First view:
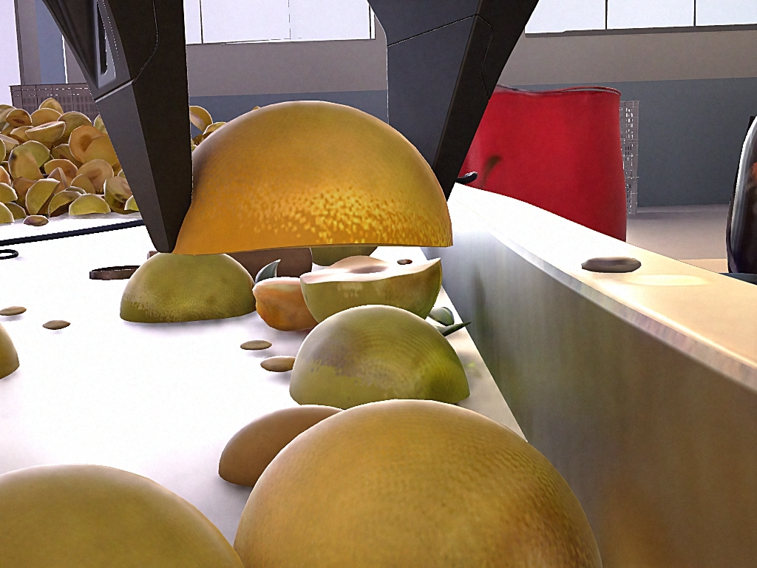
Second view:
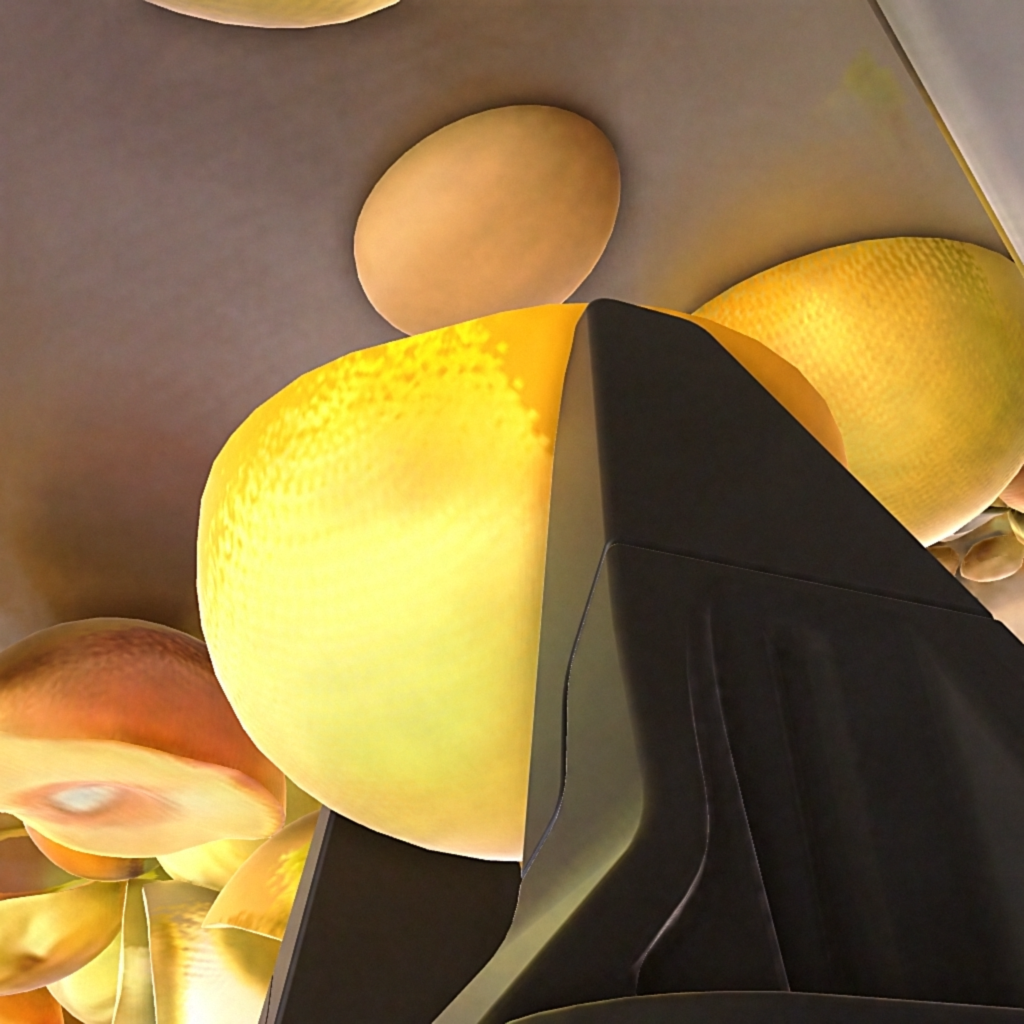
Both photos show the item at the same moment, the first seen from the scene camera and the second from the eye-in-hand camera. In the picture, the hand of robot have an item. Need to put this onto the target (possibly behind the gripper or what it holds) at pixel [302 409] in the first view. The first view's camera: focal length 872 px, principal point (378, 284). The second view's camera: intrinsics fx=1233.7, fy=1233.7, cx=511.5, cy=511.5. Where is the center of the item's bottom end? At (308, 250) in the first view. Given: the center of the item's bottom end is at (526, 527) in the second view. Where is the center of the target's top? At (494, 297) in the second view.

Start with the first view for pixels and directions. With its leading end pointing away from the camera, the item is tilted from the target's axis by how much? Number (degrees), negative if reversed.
-4
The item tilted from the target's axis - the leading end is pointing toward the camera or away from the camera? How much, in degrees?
4 deg toward
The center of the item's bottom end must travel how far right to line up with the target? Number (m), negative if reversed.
-0.0031
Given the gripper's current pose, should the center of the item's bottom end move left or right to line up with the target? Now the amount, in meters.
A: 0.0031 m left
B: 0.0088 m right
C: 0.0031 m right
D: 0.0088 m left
A
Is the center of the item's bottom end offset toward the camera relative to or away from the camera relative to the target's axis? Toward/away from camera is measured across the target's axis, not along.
Away
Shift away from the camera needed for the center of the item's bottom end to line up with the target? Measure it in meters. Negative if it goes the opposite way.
-0.0030
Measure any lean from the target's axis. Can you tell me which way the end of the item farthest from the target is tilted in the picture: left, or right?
Right
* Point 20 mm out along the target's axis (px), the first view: (297, 323)
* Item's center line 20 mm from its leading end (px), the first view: (307, 161)
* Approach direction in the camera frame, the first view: [0.03, 0.99, 0.14]
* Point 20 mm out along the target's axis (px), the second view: (508, 427)
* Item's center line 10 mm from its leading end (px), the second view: (534, 609)
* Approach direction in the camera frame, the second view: [-0.09, -0.83, 0.55]
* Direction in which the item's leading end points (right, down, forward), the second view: [-0.07, -0.79, 0.60]
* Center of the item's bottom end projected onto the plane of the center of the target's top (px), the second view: (496, 271)
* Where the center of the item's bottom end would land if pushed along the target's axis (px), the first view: (315, 404)
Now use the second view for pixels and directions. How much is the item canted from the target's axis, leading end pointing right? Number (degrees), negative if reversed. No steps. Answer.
1
